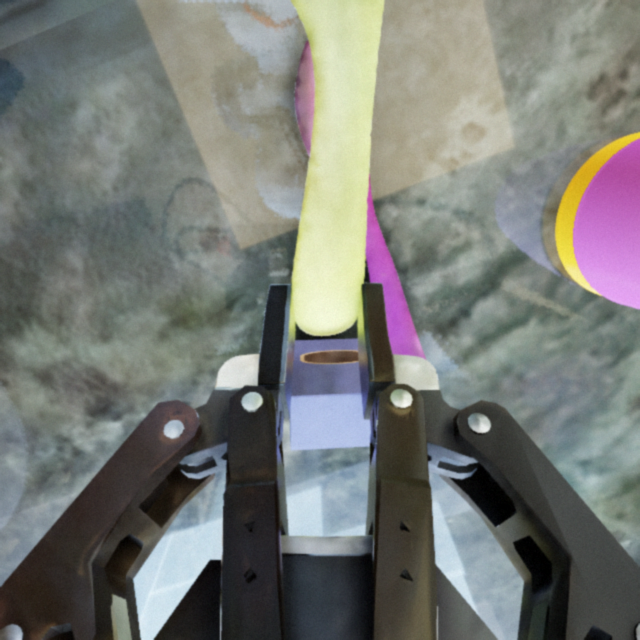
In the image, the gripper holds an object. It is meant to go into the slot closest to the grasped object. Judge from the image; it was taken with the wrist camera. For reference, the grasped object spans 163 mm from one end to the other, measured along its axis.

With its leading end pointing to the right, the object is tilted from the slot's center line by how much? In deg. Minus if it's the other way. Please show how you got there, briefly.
Leading end at (325, 334)
50 mm back along its center line: (330, 225)
If it were straight, that would be at (334, 214)
The difference has a component of 2.7 px to the left
At about 3.67 px/mm, that's 2.7 / 3.67 = 0.7 mm
Its rear end leans asin(0.7 / 50) = 1° that way, so its leading end points to the right
Answer: +1
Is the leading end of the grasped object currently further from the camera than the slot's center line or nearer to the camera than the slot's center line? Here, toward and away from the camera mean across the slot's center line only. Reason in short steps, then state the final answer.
Leading end at (325, 334), slot at (335, 356)
Gap along the axis ≈ 13.6 mm
Pushed straight in, it lands at (323, 357)
Its miss has a component of 2.2 px nearer to the camera
Scale that way ≈ 2.09 px/mm
Offset = 2.2 / 2.09 = 1.1 mm
Answer: Nearer
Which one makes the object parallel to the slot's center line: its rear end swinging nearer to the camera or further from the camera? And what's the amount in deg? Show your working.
Leading end at (325, 334)
50 mm back along its center line: (330, 225)
If it were straight, that would be at (334, 214)
The difference has a component of 10.3 px nearer to the camera
At about 2.15 px/mm, that's 10.3 / 2.15 = 4.8 mm
Its rear end leans asin(4.8 / 50) = 6° that way, so its leading end points further from the camera
Answer: 6° further
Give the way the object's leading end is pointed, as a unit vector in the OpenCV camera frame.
[-0.02, 0.61, 0.79]
